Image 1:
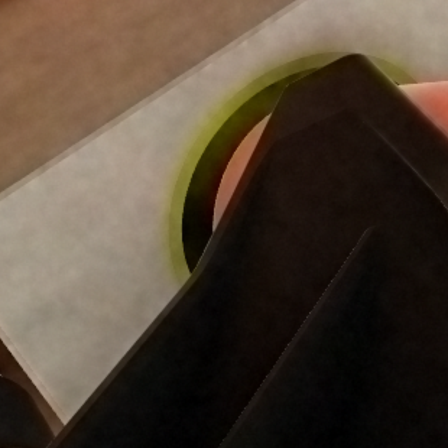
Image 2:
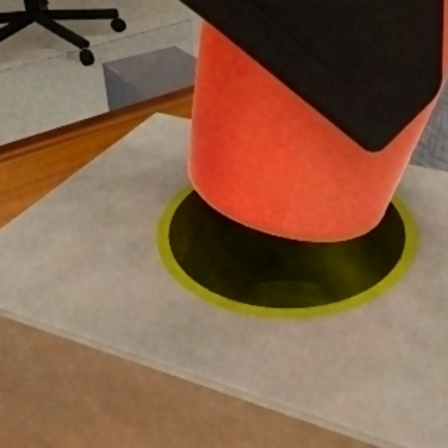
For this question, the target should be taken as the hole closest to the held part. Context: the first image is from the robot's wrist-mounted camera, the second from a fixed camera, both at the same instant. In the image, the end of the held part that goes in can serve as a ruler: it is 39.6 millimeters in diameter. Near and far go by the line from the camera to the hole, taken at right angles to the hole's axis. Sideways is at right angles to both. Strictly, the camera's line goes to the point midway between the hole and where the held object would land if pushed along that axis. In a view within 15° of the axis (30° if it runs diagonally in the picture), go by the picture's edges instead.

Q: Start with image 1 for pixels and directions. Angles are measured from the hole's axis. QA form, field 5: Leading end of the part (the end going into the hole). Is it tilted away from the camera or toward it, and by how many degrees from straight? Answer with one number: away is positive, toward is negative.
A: 11°
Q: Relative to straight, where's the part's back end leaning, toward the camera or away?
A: It's leaning toward the camera.
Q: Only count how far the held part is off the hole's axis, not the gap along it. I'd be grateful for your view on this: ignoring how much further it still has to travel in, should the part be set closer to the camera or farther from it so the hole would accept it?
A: farther
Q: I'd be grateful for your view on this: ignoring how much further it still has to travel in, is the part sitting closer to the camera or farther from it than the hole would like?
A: closer
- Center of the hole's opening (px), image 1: (314, 202)
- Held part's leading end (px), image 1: (318, 213)
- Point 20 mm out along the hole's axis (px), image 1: (392, 268)
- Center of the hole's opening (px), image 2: (286, 223)
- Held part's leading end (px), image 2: (283, 197)
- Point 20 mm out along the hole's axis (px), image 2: (289, 118)
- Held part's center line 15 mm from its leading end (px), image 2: (304, 115)
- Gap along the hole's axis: 4 mm
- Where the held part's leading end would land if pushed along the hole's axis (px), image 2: (283, 217)
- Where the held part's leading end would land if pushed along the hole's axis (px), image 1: (304, 200)
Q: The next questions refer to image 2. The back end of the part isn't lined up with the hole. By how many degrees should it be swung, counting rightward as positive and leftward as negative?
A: -12°
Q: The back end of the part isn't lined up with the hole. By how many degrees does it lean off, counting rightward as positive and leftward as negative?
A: +12°
